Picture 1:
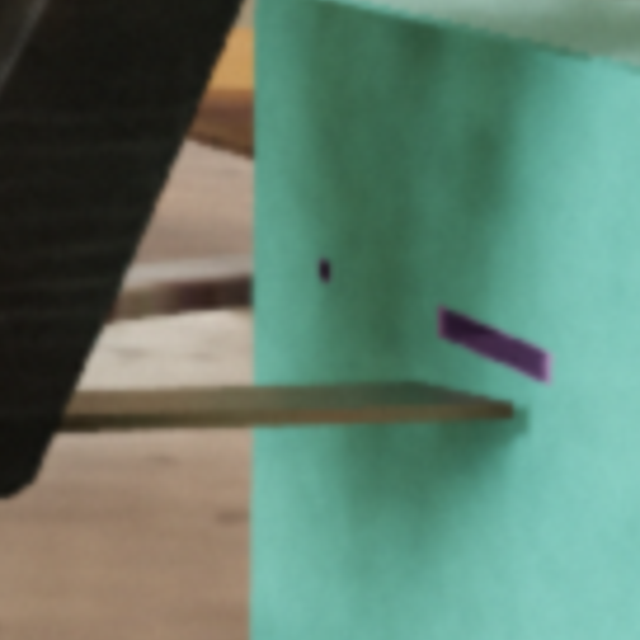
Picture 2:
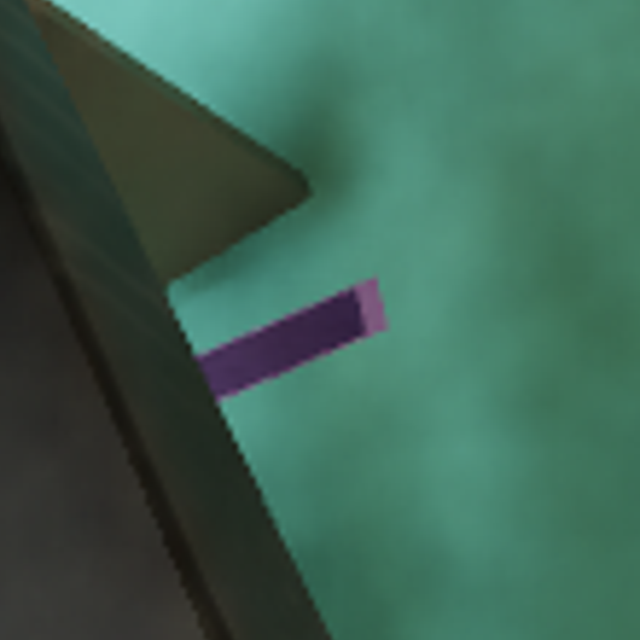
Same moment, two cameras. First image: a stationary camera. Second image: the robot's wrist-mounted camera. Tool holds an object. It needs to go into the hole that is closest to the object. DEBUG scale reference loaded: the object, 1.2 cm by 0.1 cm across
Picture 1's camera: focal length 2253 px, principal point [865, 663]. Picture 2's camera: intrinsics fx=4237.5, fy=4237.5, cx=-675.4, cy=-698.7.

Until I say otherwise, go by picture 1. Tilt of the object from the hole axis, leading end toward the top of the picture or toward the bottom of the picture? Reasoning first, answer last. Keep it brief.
Leading end at [465, 399]
20 mm back along its center line: [162, 409]
If it were straight, that would be at [160, 422]
The difference has a component of 12.9 px toward the top of the picture
At about 17.34 px/mm, that's 12.9 / 17.34 = 0.7 mm
Its back end leans asin(0.7 / 20) = 2° that way, so its leading end points toward the bottom of the picture
So: Down

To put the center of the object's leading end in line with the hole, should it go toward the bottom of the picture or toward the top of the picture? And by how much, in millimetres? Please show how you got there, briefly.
Leading end at [465, 399], hole at [492, 344]
Gap along the axis ≈ 1.6 mm
Pushed straight in, it lands at [486, 398]
Its miss has a component of 53.5 px toward the bottom of the picture
Scale that way ≈ 15.83 px/mm
Offset = 53.5 / 15.83 = 3.4 mm
So: Up, 3.4 mm

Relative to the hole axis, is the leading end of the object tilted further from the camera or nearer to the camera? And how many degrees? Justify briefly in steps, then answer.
If it were straight, the object would be seen about 61° from end-on
It's seen about 60° from end-on
Its back end leans 61 - 60 = 1° nearer to the camera, so its leading end points further from the camera
So: Further, 1°

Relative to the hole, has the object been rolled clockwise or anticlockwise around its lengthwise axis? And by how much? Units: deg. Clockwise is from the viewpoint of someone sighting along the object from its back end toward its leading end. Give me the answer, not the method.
Anticlockwise, 7°

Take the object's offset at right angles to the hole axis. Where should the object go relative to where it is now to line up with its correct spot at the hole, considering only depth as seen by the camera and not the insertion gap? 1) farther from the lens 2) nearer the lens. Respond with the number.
2
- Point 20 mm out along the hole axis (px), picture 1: [189, 361]
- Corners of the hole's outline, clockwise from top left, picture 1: [444, 308], [545, 351], [544, 381], [443, 336]
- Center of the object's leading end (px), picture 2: [173, 269]
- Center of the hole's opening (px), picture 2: [204, 379]
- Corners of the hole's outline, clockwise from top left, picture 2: [50, 423], [355, 287], [366, 334], [58, 468]
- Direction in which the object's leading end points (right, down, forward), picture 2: [0.66, 0.49, 0.57]
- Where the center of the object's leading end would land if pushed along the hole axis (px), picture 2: [197, 286]
